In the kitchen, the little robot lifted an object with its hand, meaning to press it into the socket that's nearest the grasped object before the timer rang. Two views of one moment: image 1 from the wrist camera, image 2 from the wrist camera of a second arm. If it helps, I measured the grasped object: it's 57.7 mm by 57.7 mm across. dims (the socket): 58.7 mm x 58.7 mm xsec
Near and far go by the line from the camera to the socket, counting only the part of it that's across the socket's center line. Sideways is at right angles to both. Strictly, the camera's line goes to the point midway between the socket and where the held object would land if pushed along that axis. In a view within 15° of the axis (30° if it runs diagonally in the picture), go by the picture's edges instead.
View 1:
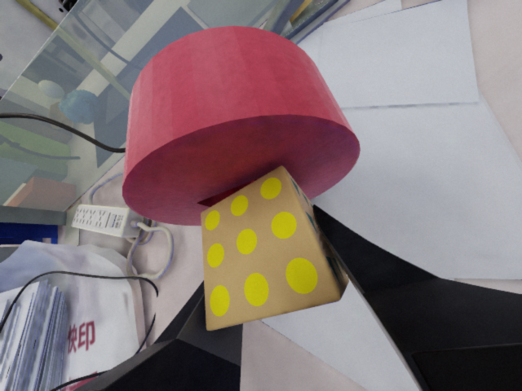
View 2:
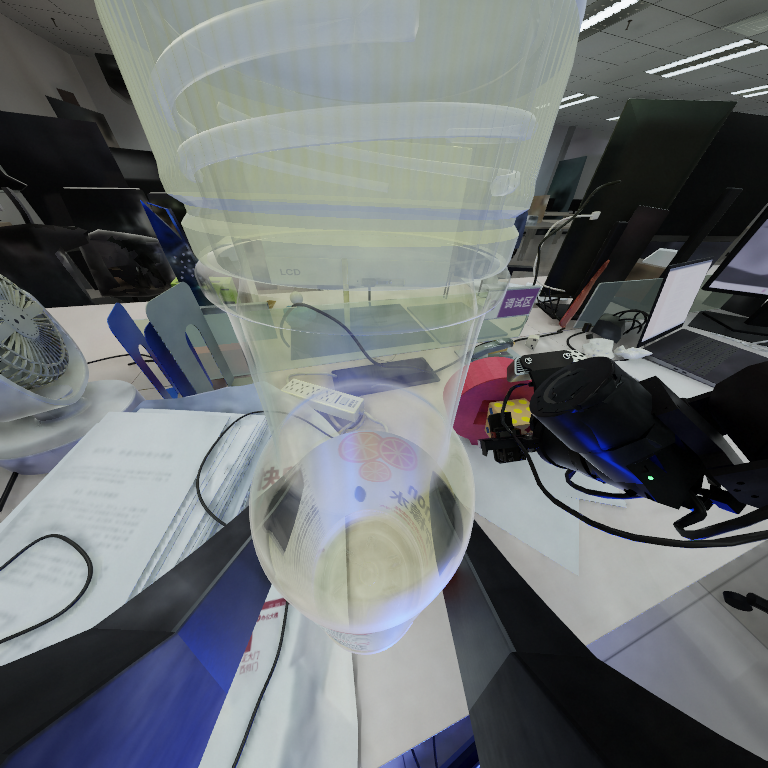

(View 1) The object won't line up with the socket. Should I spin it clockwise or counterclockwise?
Spin it 7° clockwise.
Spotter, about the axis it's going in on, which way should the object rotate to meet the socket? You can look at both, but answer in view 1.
Clockwise
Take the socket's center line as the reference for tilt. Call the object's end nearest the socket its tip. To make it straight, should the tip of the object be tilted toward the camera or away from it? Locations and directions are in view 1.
The tip should be tilted 11° toward the camera.
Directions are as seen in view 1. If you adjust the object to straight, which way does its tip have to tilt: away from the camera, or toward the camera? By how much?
Toward the camera, 11 degrees
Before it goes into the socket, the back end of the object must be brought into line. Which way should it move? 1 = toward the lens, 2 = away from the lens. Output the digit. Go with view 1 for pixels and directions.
2
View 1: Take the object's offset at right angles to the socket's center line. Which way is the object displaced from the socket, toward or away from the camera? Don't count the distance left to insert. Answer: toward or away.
toward
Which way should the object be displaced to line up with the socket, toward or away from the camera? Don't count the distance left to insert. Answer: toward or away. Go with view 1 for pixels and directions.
away
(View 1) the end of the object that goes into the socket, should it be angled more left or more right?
right
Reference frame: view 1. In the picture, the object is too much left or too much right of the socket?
Too much right
